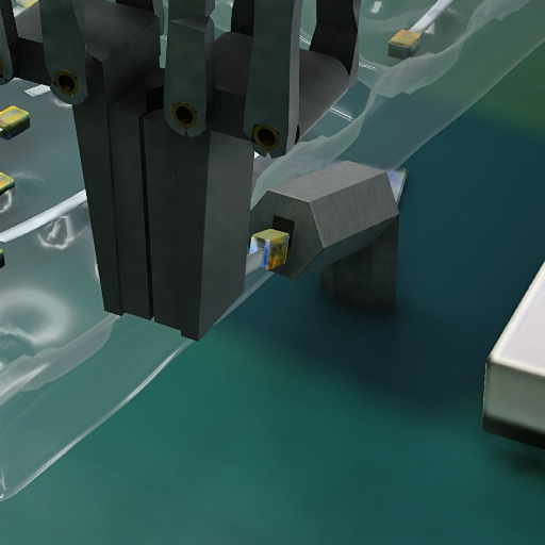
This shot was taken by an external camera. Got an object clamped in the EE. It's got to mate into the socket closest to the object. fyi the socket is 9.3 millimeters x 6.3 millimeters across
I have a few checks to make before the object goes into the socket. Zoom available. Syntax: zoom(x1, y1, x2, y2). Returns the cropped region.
zoom(230, 190, 340, 300)
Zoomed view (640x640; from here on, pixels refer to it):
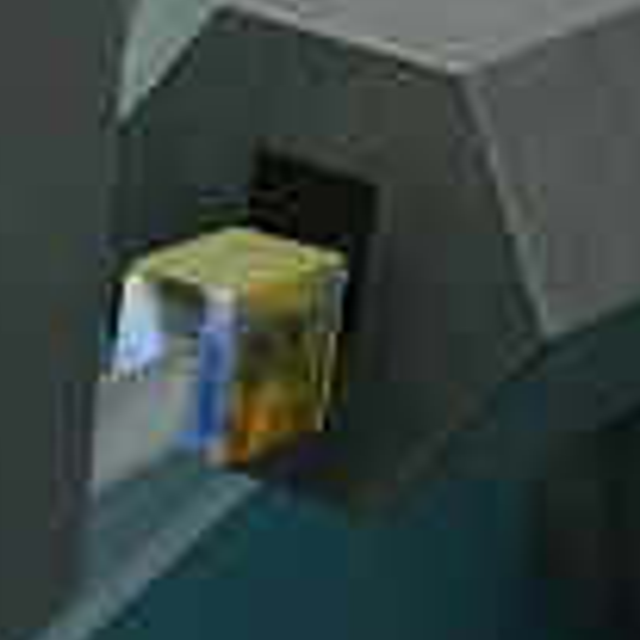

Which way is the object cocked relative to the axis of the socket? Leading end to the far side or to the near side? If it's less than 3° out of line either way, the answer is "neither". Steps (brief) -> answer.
Leading end at (284, 326)
10 mm back along its center line: (185, 361)
If it were straight, that would be at (183, 369)
The difference has a component of 4.9 px to the near side
At about 19.47 px/mm, that's 4.9 / 19.47 = 0.3 mm
Its back end leans asin(0.3 / 10) = 2° that way, so its leading end points to the far side
=> neither

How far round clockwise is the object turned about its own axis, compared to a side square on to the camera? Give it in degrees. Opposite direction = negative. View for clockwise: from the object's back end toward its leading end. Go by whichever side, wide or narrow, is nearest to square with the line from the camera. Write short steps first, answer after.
Across its leading end, its midline runs from (270, 415) to (298, 237)
Square to the camera, that would run from (315, 414) to (252, 238)
So it's rolled about 32° clockwise
=> 32

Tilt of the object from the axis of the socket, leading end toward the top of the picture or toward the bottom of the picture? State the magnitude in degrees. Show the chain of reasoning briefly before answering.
Leading end at (284, 326)
10 mm back along its center line: (185, 361)
If it were straight, that would be at (183, 369)
The difference has a component of 6.6 px toward the top of the picture
At about 22.3 px/mm, that's 6.6 / 22.3 = 0.3 mm
Its back end leans asin(0.3 / 10) = 2° that way, so its leading end points toward the bottom of the picture
=> 2° down

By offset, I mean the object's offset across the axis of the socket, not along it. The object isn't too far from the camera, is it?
Yes, it is.

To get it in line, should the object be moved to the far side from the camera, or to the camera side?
To the camera side, 1.0 mm.

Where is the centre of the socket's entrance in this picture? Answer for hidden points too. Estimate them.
(301, 262)

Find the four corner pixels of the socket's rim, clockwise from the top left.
(257, 147), (379, 184), (345, 376), (224, 339)

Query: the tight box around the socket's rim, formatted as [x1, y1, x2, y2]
[224, 147, 379, 376]

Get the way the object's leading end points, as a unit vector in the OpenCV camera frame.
[0.44, -0.17, 0.88]

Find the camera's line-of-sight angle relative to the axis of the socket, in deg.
29

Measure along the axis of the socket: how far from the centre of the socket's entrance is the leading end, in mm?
2.1 mm

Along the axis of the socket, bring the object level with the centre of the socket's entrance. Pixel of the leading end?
(304, 317)
